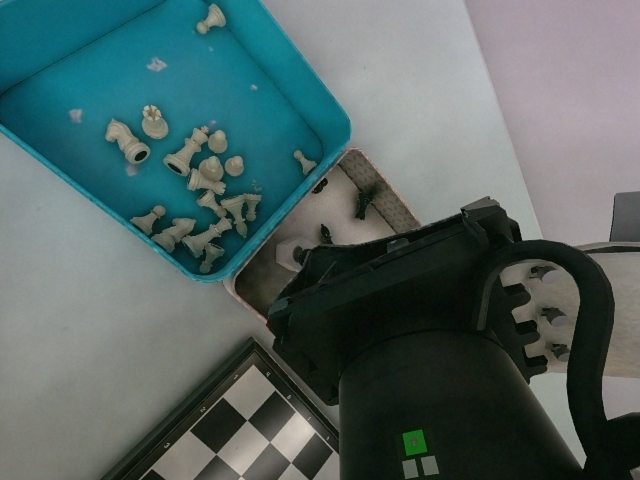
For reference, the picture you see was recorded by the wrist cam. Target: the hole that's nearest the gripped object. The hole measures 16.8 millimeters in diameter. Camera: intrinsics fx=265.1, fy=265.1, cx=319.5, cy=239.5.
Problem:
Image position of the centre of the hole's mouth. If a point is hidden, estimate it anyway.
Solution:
[301, 254]

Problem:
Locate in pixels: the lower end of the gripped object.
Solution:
[306, 258]

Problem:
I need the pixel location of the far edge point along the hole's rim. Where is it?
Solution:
[310, 254]

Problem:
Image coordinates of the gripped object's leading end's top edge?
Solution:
[307, 248]

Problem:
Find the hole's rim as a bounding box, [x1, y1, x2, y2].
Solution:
[292, 244, 310, 263]

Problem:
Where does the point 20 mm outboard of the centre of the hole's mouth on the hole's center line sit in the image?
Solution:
[310, 254]

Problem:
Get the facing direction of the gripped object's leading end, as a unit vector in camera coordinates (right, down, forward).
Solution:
[-0.50, 0.04, 0.86]

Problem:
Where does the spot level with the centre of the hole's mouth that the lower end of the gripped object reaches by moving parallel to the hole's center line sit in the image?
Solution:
[296, 257]

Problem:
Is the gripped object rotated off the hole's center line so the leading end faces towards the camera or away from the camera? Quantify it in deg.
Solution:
Unclear from this view: somewhere between 26.0° towards and 8.0° away. I'd look again from closer, or from another side.

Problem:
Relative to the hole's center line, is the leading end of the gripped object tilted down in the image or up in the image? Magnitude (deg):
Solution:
Hard to tell from this view: somewhere between 9.0° up and 24.0° down. A closer look or another angle would help.

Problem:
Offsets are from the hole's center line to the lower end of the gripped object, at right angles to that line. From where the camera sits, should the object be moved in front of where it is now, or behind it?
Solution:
behind

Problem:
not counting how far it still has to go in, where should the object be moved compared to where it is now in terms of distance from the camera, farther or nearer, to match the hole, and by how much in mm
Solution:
farther, 4.6 mm
